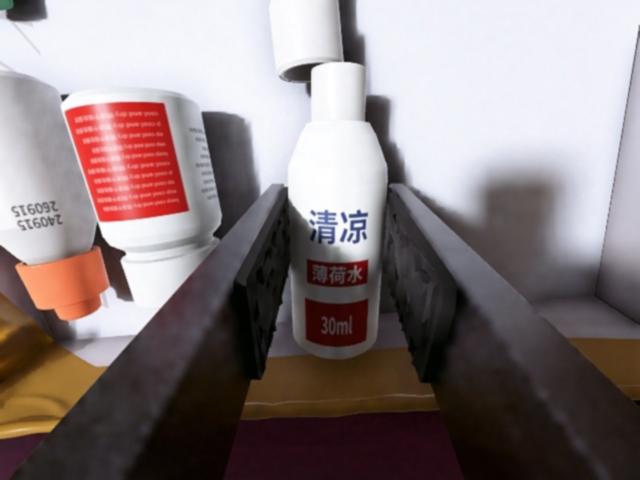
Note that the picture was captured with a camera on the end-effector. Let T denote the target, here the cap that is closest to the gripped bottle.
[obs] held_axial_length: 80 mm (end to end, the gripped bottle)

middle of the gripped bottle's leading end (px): (338, 70)
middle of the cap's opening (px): (310, 73)
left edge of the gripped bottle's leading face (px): (311, 70)
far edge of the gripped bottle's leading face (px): (338, 77)
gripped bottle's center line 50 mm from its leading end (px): (335, 251)
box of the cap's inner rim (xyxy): [284, 63, 336, 81]
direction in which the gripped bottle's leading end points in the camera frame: [0.00, -0.96, -0.29]
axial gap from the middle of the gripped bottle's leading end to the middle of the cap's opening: 1 mm
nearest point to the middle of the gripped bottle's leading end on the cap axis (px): (311, 78)
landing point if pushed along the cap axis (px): (338, 64)
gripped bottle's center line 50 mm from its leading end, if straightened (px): (352, 252)
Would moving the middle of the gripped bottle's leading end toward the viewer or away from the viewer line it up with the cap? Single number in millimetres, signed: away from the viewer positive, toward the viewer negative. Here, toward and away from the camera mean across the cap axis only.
5
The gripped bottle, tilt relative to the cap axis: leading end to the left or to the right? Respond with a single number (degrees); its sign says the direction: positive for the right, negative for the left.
5.8
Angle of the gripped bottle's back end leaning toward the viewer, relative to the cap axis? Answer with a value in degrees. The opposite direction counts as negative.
-1.5
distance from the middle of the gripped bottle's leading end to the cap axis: 9 mm
